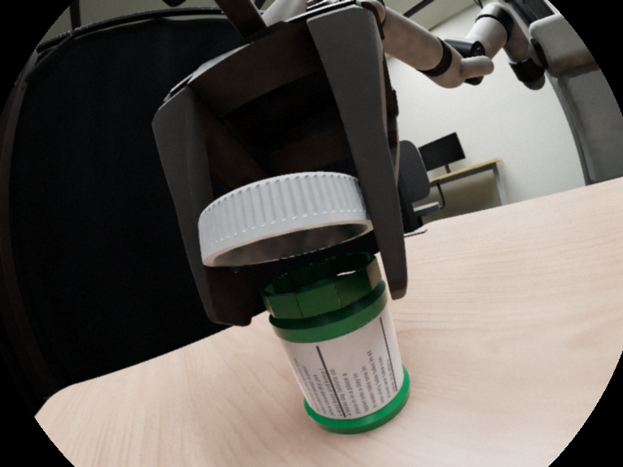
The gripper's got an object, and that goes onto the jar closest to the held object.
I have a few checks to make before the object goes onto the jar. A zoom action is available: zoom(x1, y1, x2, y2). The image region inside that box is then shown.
zoom(120, 97, 490, 467)
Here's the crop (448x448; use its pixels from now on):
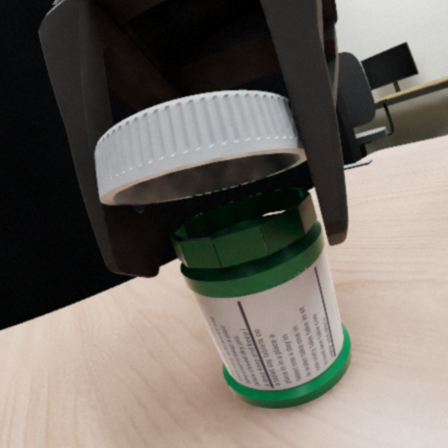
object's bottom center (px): [207, 183]
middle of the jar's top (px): [239, 210]
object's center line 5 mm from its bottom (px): [202, 158]
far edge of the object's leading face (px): [212, 192]
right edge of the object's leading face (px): [307, 159]
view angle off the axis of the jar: 79°
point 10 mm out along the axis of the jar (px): [226, 171]
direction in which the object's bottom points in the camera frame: [0.23, 0.96, -0.18]
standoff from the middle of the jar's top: 9.7 mm
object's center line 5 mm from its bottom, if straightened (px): [199, 158]
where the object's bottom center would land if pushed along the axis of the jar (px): [223, 229]

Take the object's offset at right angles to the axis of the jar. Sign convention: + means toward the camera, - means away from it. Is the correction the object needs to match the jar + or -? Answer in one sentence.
The correction is -.

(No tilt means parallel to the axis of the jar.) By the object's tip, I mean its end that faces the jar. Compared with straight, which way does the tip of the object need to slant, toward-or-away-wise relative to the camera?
Away from the camera

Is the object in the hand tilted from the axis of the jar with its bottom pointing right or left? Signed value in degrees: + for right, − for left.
-5
